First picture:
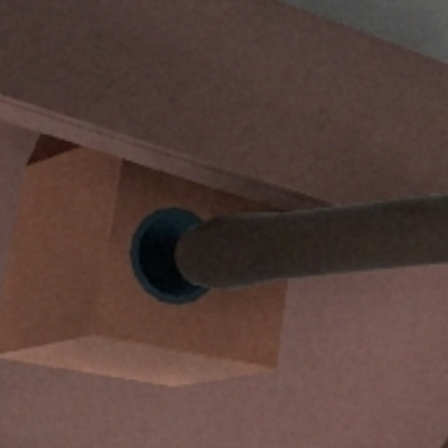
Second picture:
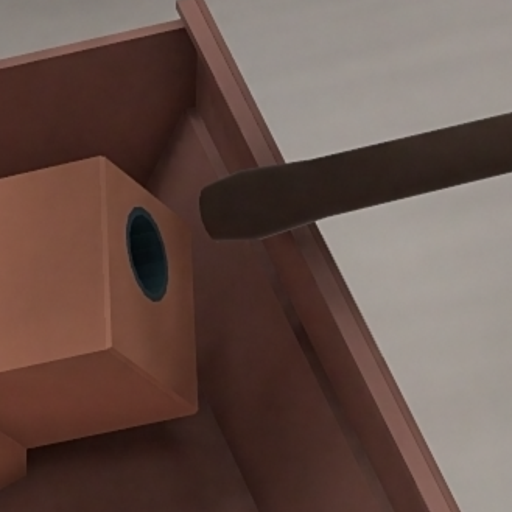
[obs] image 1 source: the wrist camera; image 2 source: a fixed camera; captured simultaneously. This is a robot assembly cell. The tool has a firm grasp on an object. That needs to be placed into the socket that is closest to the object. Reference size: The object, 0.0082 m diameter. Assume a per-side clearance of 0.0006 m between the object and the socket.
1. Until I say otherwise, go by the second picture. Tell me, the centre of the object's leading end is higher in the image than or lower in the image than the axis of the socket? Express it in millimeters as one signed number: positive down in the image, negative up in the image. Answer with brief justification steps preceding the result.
Leading end at x=213, y=213, socket at x=147, y=254
Gap along the axis ≈ 9.5 mm
Pushed straight in, it lands at x=139, y=230
Its miss has a component of 25.1 px up in the image
Scale that way ≈ 8.57 px/mm
Offset = 25.1 / 8.57 = 2.9 mm
Answer: -2.9

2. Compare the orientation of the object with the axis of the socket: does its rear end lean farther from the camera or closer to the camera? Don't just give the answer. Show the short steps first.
If it were straight, the object would be seen about 68° from end-on
It's seen about 64° from end-on
Its rear end leans 68 - 64 = 4° closer to the camera, so its leading end points farther from the camera
Answer: Closer

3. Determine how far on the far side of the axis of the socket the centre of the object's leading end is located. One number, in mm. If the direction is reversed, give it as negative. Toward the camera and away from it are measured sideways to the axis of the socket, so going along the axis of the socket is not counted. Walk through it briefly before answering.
The second picture: leading end at x=213, y=213, socket at x=147, y=254
The first picture: leading end at x=202, y=255, socket at x=176, y=255
Let g be the gap along the axis, d the offset away from the second picture's camera, and s the offset downward in the second picture
s ≈ -2.9 mm
In the second picture it looks 8.5 mm out along the axis: 0.92 g + 0.39 d = 8.5
In the first picture it looks 0.6 mm across the axis (down is positive): -1.0 d = 0.6
Solving: g = 9.5 mm, d = -0.6 mm
Answer: -0.6

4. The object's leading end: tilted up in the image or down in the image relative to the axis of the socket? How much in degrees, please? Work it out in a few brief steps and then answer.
Leading end at x=213, y=213
30 mm back along its center line: x=444, y=158
If it were straight, that would be at x=452, y=160
The difference has a component of 3.8 px up in the image
At about 8.8 px/mm, that's 3.8 / 8.8 = 0.4 mm
Its rear end leans asin(0.4 / 30) = 1° that way, so its leading end points down in the image
Answer: Down, 1 degree
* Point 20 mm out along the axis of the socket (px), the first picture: x=280, y=229
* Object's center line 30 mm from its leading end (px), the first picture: x=380, y=235
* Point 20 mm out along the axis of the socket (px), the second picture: x=303, y=219
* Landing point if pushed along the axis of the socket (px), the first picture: x=155, y=266

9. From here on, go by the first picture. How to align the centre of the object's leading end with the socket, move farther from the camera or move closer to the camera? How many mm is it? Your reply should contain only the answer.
Farther, 2.9 mm

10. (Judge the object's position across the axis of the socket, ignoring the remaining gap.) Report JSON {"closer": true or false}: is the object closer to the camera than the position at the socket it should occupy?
{"closer": true}

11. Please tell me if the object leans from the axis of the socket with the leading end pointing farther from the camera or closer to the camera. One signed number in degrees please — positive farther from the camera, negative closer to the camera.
+1
